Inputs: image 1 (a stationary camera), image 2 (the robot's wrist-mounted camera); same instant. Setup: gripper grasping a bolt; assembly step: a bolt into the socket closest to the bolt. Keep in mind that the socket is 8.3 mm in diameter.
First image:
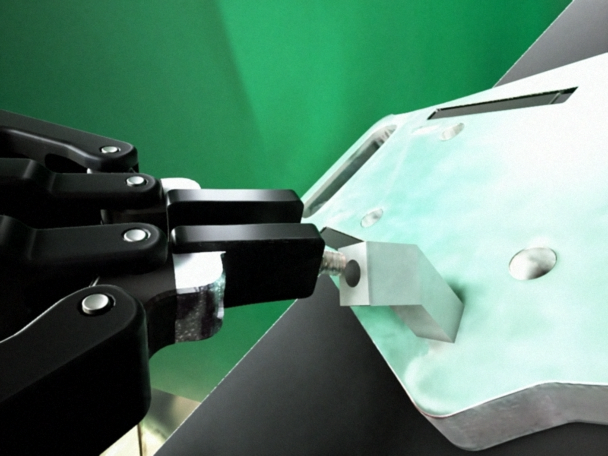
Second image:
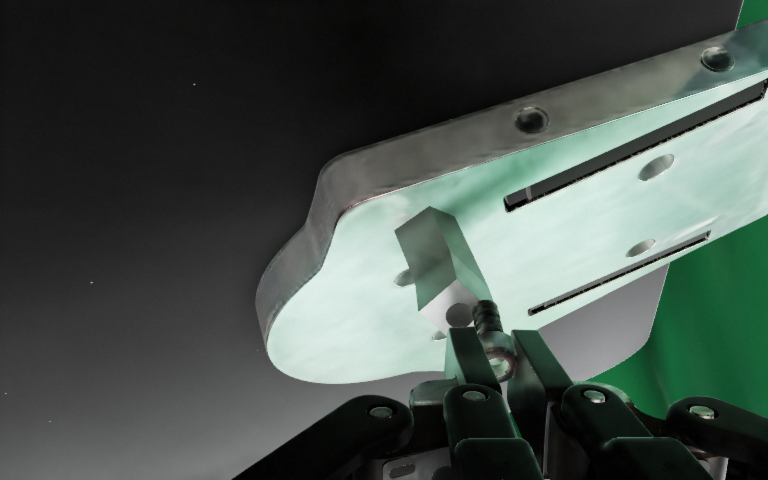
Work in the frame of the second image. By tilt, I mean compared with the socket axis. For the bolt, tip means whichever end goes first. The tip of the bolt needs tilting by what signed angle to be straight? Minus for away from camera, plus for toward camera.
-7.5°

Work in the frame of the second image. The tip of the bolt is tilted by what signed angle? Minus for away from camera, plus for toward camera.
+7.5°

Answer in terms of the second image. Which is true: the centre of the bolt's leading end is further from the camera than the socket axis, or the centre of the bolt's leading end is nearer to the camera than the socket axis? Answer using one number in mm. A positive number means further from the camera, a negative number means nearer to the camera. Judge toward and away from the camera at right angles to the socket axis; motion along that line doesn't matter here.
0

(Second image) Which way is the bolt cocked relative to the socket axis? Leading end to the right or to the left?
Right

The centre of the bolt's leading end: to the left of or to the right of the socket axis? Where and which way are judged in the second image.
Right
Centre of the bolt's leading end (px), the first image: (338, 264)
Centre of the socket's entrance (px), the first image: (352, 273)
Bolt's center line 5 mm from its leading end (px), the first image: (325, 262)
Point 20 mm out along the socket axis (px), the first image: (292, 271)
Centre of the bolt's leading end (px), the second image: (485, 310)
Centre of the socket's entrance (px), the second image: (459, 315)
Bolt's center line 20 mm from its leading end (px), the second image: (494, 357)
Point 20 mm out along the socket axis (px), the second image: (468, 353)
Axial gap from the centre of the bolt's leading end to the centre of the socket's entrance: 1 mm
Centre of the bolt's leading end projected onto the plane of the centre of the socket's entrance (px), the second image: (484, 309)
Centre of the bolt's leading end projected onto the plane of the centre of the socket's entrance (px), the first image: (340, 264)
